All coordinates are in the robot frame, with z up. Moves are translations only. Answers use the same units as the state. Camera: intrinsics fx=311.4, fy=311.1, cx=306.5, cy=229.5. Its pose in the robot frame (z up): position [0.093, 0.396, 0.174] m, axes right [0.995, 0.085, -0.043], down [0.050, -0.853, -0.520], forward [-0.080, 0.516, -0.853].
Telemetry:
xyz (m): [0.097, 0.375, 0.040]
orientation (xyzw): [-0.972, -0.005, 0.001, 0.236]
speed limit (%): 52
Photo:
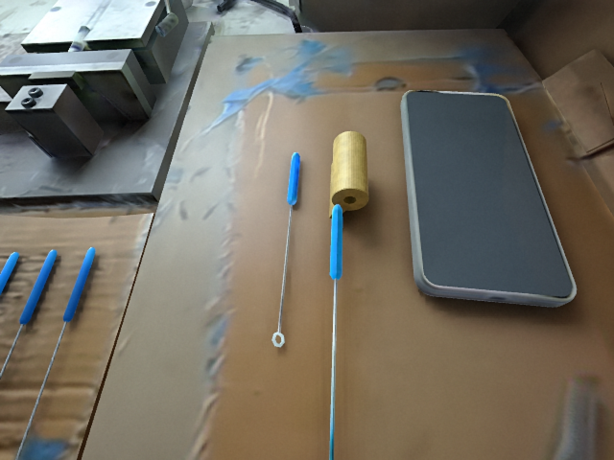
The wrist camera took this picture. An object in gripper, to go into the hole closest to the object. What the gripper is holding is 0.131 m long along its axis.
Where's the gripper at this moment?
[0.097, 0.375, 0.040]

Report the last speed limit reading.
52%

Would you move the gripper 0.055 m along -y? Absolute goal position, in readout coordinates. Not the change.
[0.097, 0.320, 0.040]
